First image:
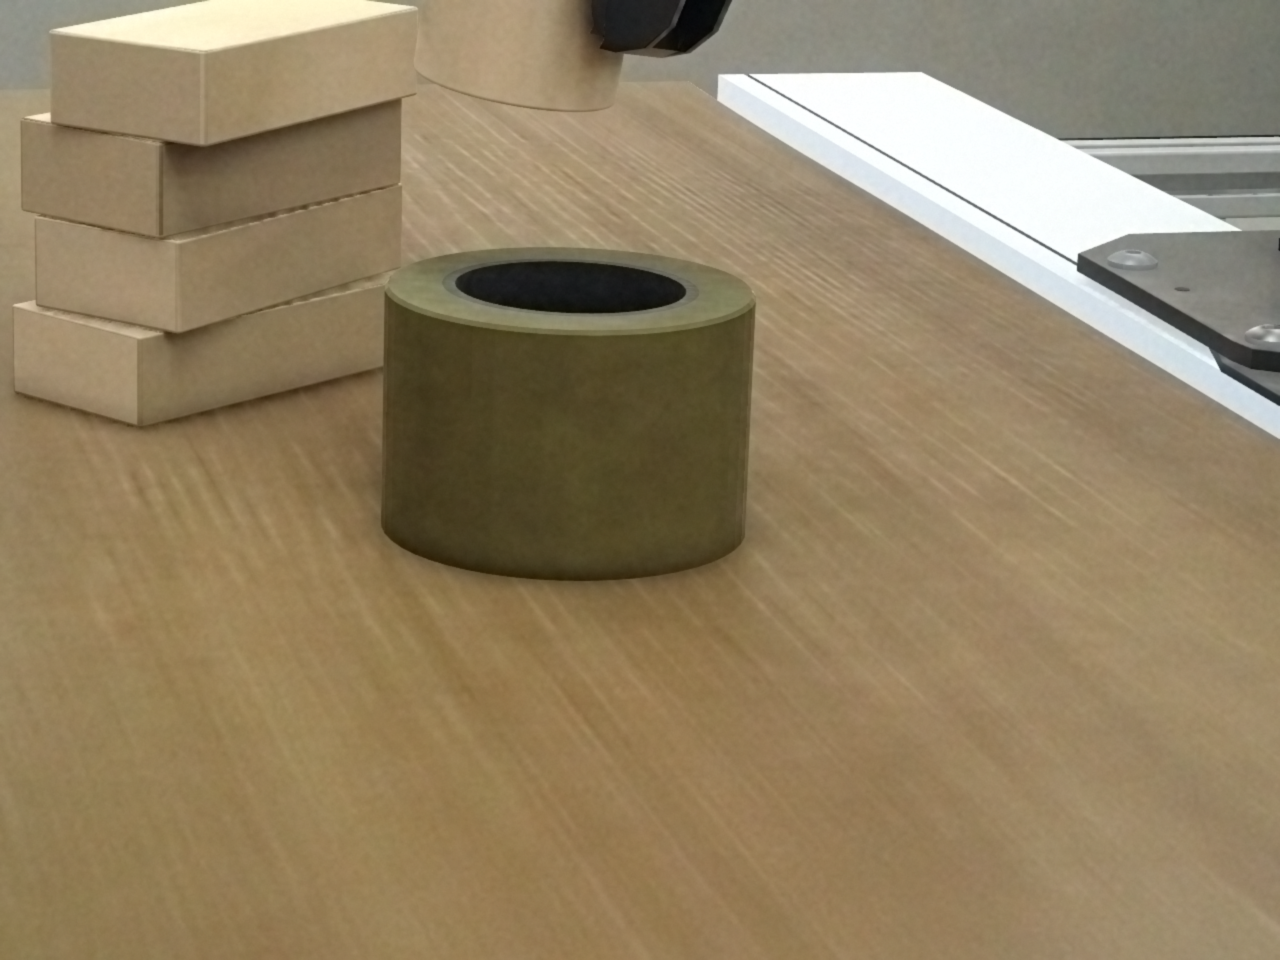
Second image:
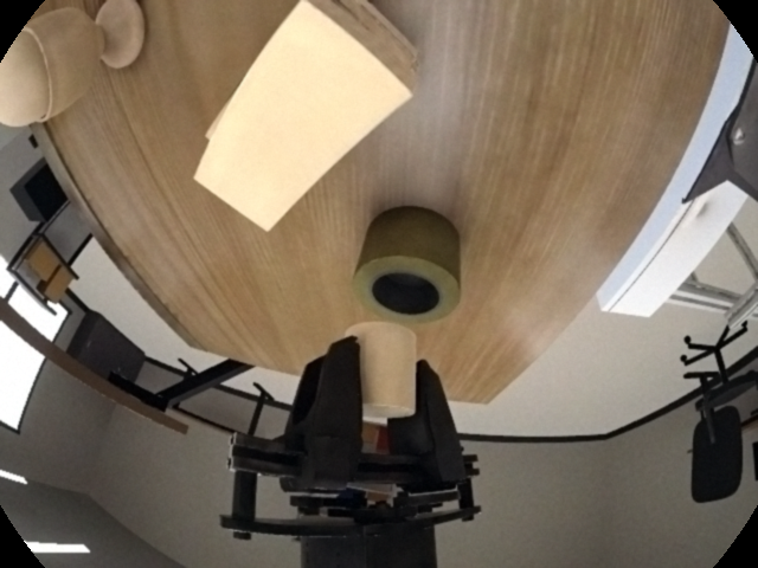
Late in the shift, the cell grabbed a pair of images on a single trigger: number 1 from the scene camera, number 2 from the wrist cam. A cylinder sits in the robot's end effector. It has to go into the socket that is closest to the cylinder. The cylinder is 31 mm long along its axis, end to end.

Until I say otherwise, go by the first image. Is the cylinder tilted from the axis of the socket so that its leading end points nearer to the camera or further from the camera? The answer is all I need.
further
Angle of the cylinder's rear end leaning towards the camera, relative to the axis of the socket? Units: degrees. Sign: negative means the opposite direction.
2
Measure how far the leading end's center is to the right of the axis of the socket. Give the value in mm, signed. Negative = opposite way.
-8.7
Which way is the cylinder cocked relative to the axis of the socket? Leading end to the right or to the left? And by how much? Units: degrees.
8° left
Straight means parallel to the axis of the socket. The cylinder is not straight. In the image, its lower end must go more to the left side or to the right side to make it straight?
right
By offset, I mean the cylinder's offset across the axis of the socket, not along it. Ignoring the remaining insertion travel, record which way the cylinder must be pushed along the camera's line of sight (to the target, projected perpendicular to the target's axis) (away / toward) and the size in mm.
Toward, 5.4 mm
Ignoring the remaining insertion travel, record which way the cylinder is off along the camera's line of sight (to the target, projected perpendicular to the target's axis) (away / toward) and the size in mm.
Away, 5.4 mm
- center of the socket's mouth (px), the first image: (570,286)
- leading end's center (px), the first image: (514,84)
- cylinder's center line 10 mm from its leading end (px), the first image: (526,14)
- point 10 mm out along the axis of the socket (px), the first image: (572,216)
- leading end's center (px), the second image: (381,336)
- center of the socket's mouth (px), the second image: (405,295)
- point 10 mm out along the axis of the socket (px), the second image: (402,313)
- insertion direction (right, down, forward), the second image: [0.17, -0.78, 0.61]
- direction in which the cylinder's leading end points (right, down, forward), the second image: [0.05, -0.83, 0.55]
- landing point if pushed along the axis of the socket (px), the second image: (391,283)
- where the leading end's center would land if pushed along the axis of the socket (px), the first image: (509,276)
